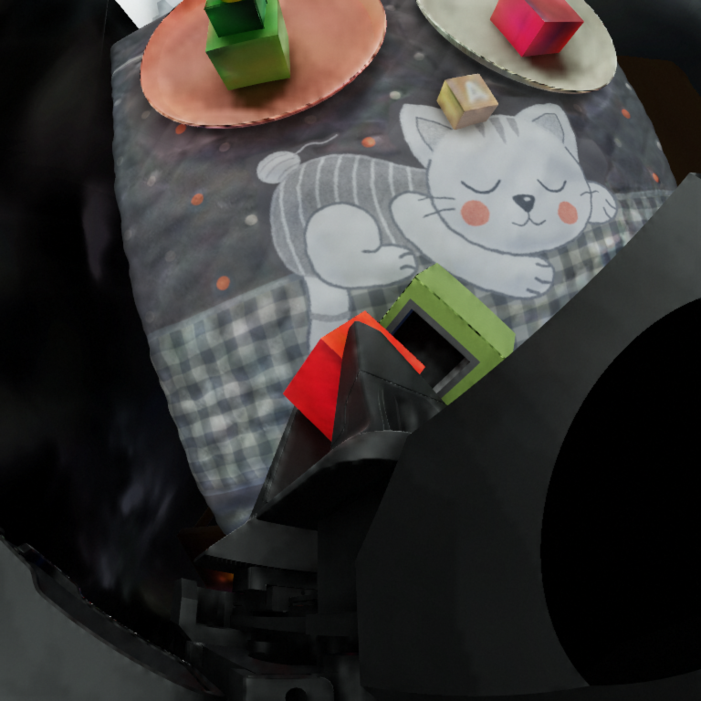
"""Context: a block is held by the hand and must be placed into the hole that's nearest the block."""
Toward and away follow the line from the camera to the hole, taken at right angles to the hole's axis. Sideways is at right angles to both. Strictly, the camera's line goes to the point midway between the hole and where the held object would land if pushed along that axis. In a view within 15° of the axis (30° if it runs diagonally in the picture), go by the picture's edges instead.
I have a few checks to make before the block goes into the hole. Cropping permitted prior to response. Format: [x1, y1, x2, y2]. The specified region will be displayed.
[250, 200, 530, 480]
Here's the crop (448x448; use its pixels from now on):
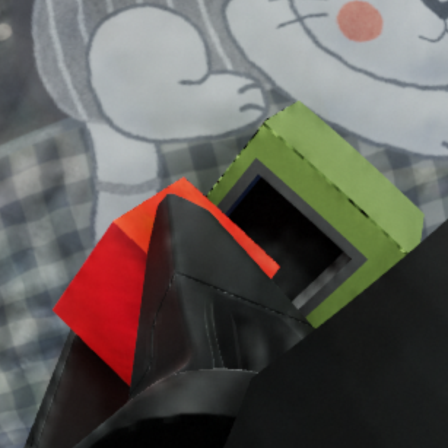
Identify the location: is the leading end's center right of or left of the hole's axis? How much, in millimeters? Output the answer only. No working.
Left, 13 mm
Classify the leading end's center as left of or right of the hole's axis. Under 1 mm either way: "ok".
Left
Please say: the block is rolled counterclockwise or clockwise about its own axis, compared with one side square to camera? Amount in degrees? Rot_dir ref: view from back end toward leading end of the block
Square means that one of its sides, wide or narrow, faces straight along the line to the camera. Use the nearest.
Counterclockwise, 4°
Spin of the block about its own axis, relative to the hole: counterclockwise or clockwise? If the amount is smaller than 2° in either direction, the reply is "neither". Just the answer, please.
neither
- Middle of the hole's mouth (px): [267, 256]
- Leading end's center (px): [196, 261]
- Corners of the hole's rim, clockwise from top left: [258, 173], [351, 259], [275, 330], [191, 254]
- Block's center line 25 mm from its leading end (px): [144, 309]
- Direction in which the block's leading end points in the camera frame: [0.47, -0.37, 0.80]
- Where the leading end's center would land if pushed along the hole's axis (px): [228, 229]
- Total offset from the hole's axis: 13 mm
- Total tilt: 1°
